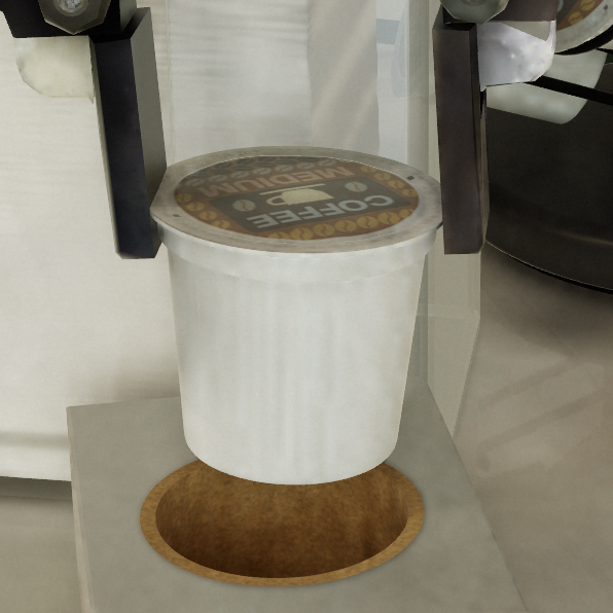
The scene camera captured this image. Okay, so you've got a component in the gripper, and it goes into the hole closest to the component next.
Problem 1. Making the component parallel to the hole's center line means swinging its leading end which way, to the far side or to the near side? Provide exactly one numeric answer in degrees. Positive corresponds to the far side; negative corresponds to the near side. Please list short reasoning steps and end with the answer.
If it were straight, the component would be seen about 62° from end-on
It's seen about 64° from end-on
Its top leans 64 - 62 = 2° to the far side, so its leading end points to the near side
Answer: 2

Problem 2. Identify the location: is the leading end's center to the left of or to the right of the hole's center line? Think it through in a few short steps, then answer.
Leading end at [291, 438], hole at [282, 511]
Gap along the axis ≈ 9.1 mm
Pushed straight in, it lands at [292, 484]
Its miss has a component of 10.3 px right
Scale that way ≈ 5.79 px/mm
Offset = 10.3 / 5.79 = 1.8 mm
Answer: right

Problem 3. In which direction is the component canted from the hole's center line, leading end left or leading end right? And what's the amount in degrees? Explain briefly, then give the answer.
Leading end at [291, 438]
30 mm back along its center line: [295, 278]
If it were straight, that would be at [287, 280]
The difference has a component of 8.2 px right
At about 5.98 px/mm, that's 8.2 / 5.98 = 1.4 mm
Its top leans asin(1.4 / 30) = 3° that way, so its leading end points left
Answer: left, 3 degrees

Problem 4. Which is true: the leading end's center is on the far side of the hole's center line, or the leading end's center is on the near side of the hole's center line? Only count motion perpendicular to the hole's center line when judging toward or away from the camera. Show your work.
Leading end at [291, 438], hole at [282, 511]
Gap along the axis ≈ 9.1 mm
Pushed straight in, it lands at [292, 484]
Its miss has a component of 26.3 px to the far side
Scale that way ≈ 2.89 px/mm
Offset = 26.3 / 2.89 = 9.1 mm
Answer: far side
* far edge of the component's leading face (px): [289, 393]
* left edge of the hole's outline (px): [155, 514]
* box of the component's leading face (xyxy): [184, 393, 397, 487]
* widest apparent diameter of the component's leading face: 213 px
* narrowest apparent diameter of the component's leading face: 94 px
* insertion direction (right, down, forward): [0.00, 0.91, 0.42]
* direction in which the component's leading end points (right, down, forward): [-0.05, 0.92, 0.39]
